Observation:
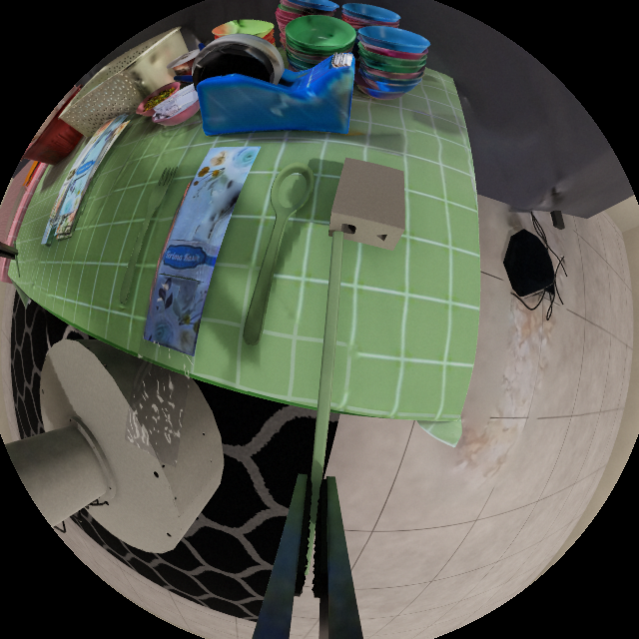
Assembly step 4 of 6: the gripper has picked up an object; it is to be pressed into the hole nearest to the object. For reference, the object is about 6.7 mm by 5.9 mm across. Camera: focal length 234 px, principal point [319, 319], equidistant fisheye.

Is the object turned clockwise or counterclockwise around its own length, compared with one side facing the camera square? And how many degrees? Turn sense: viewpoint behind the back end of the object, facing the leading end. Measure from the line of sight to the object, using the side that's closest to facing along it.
Unclear from this view: probably between 10° clockwise and 24° counterclockwise. I'd look again from closer, or from another side.

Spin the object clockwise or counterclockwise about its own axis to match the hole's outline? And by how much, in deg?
Hard to tell from this view: probably between 32° clockwise and 2° counterclockwise. A closer look or another angle would help.

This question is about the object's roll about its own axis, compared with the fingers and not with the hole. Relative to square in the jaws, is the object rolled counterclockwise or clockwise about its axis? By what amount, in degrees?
Hard to tell from this view: somewhere between 9° clockwise and 25° counterclockwise. I'd look again from closer, or from another side.

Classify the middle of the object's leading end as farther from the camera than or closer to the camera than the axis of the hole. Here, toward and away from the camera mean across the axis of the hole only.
farther

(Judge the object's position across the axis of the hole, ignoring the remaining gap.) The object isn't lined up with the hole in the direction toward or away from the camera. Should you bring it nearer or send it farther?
Nearer

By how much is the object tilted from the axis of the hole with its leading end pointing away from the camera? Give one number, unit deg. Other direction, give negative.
4

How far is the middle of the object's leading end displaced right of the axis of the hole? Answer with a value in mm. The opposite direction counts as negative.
-5.1

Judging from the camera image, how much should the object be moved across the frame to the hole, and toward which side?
5.1 mm toward the right

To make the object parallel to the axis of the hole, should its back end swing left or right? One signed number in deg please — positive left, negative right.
6

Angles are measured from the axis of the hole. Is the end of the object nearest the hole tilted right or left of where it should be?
left

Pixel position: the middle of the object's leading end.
[338, 233]

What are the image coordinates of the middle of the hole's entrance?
[348, 228]

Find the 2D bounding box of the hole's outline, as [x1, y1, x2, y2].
[340, 223, 356, 234]

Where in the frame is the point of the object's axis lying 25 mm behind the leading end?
[336, 266]

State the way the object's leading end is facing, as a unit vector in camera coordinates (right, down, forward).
[0.10, -0.93, 0.36]

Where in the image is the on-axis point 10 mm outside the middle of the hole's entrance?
[345, 241]

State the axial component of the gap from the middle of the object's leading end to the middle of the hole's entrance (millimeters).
1.7

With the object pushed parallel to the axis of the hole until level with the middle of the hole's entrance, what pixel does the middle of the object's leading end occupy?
[338, 231]
